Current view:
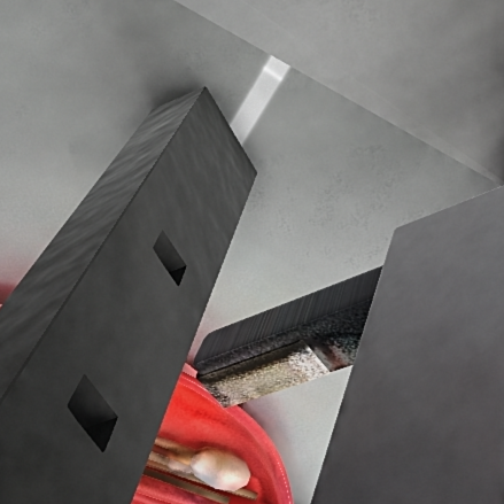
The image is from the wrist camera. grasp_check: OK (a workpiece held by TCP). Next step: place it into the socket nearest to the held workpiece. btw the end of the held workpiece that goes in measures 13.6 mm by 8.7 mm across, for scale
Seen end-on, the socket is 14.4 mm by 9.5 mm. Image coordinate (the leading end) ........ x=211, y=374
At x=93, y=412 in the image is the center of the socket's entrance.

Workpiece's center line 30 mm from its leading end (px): x=323, y=334
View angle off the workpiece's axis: 49 degrees
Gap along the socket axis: 28.6 mm
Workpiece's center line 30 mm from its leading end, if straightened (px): x=336, y=330
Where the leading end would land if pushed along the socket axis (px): x=100, y=412
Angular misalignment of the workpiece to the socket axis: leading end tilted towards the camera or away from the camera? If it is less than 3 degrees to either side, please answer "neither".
Away
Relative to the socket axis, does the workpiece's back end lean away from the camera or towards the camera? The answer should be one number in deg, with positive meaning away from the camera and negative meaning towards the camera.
-11
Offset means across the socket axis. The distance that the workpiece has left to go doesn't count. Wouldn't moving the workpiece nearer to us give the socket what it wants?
Yes
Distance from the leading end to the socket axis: 2.1 mm
